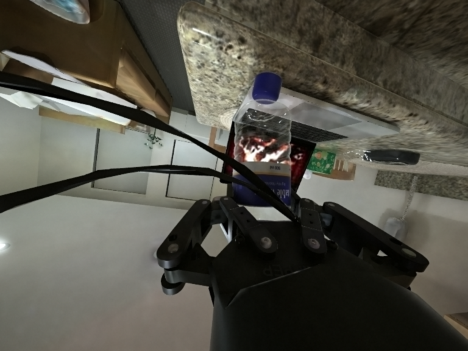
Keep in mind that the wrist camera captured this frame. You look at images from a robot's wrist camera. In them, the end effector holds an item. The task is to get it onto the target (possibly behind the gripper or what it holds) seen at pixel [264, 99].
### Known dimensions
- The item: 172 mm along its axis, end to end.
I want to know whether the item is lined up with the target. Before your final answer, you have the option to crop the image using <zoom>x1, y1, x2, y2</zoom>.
<zoom>210, 90, 330, 210</zoom>
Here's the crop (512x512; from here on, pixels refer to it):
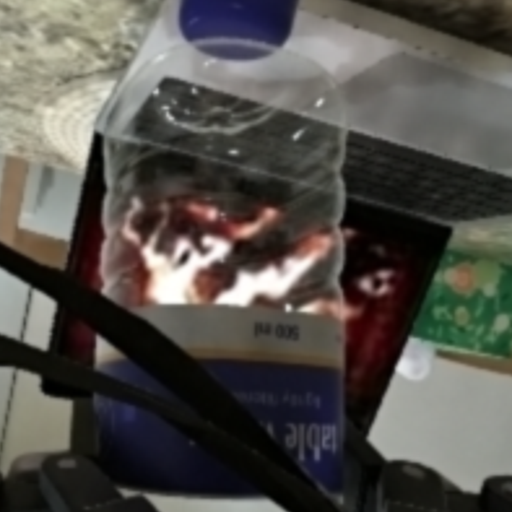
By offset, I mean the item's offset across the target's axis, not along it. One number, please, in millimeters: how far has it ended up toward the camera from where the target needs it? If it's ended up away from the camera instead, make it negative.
-5.4 mm
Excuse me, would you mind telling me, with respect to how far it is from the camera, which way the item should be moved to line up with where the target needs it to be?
Nearer the camera
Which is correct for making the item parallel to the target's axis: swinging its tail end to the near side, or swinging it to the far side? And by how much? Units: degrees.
9° to the far side
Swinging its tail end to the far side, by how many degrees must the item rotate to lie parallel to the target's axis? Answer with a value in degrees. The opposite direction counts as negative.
+9
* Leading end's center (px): (219, 93)
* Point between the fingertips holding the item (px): (198, 423)
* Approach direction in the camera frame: [0.20, -0.97, -0.09]
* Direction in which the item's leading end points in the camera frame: [0.04, -1.00, 0.08]
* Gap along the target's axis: 11.8 mm
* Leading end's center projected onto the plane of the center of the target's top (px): (228, 50)
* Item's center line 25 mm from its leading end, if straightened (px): (200, 182)
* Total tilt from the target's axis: 14°
